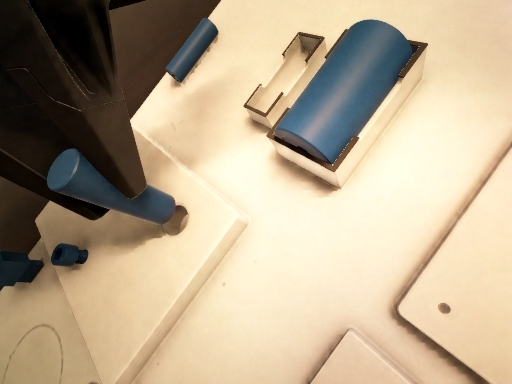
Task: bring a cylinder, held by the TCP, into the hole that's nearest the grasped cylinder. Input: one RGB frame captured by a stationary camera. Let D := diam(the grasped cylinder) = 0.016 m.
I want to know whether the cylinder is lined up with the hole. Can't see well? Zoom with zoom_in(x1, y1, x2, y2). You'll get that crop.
zoom_in(40, 100, 250, 310)
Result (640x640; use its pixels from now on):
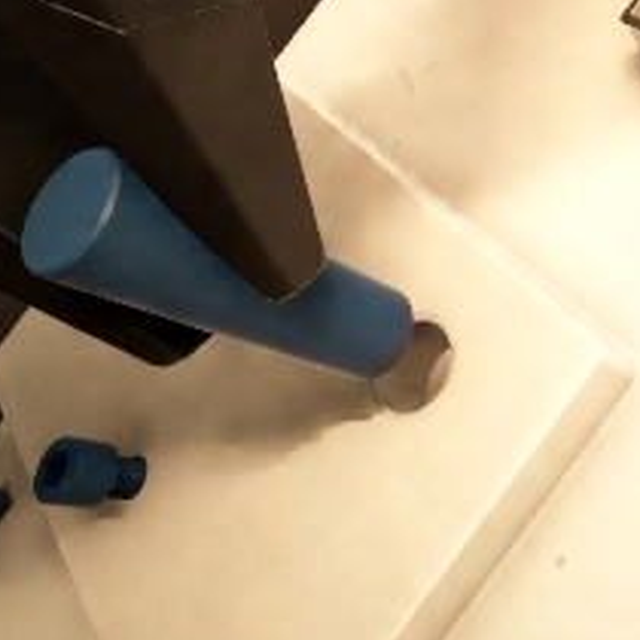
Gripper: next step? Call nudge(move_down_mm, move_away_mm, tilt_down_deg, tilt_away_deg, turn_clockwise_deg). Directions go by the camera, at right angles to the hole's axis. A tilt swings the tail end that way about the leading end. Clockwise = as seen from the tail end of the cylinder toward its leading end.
nudge(3.0, 1.3, 1, 0, 0)
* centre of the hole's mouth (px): [412, 366]
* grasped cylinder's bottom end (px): [376, 333]
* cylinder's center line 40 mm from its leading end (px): [143, 239]
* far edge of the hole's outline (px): [381, 354]
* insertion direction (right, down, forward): [0.42, 0.33, 0.84]
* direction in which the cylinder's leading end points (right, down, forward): [0.41, 0.34, 0.84]
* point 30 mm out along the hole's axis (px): [272, 316]
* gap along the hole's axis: 11.8 mm
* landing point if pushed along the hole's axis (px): [424, 352]
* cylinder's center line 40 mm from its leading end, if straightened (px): [140, 242]
